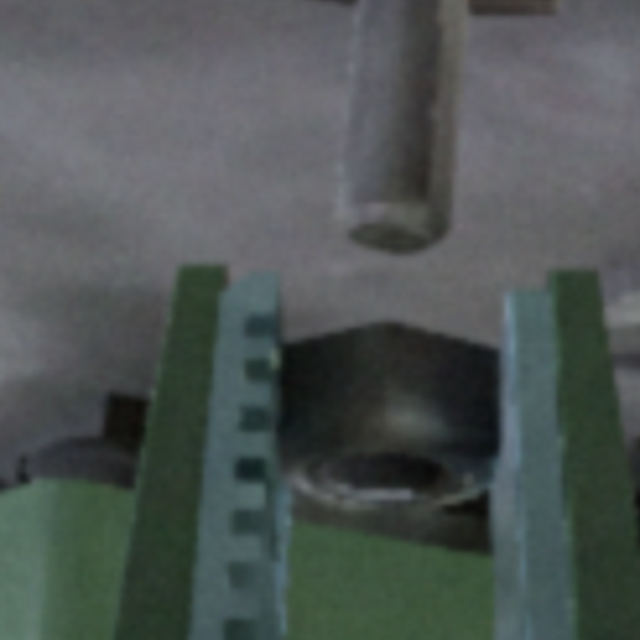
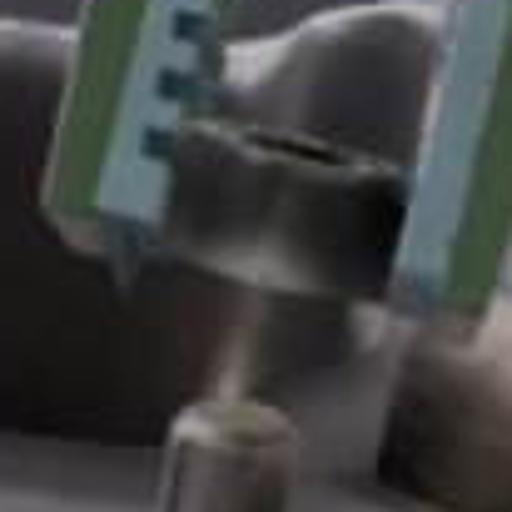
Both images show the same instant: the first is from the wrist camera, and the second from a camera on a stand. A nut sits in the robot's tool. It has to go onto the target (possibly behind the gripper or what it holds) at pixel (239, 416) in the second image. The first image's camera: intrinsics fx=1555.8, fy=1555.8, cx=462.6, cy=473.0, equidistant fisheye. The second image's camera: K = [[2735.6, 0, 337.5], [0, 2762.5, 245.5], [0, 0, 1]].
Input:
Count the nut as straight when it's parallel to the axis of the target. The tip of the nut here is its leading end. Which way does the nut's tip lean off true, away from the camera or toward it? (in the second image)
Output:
Toward
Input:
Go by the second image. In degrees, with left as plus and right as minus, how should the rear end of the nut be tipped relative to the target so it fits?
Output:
+4°
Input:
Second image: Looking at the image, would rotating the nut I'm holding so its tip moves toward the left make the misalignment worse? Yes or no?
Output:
Yes
